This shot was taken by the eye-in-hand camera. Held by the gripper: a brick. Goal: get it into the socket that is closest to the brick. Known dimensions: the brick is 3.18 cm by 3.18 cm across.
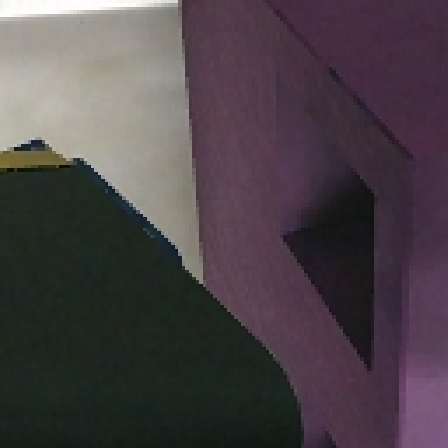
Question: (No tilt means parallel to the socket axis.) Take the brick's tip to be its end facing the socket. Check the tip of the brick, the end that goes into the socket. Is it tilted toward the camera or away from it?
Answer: Away from it

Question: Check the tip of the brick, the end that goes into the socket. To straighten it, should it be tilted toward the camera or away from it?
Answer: Toward the camera

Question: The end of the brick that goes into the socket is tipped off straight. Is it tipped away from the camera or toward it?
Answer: away

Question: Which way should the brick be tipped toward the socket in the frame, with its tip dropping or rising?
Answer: dropping

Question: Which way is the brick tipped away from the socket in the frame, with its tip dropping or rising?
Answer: rising

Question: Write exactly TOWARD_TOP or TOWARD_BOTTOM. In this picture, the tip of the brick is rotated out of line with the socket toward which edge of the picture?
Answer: TOWARD_TOP

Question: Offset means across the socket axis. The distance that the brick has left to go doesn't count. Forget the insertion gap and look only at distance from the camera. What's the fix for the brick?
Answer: Move it toward the camera.

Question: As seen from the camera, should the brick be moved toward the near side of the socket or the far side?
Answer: near

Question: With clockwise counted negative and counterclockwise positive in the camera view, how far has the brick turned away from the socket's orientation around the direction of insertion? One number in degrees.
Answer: -7.2°

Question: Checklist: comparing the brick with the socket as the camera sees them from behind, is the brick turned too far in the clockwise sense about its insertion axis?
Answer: Yes

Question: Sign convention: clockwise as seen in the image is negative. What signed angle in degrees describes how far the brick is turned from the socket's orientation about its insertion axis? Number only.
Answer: -7.2
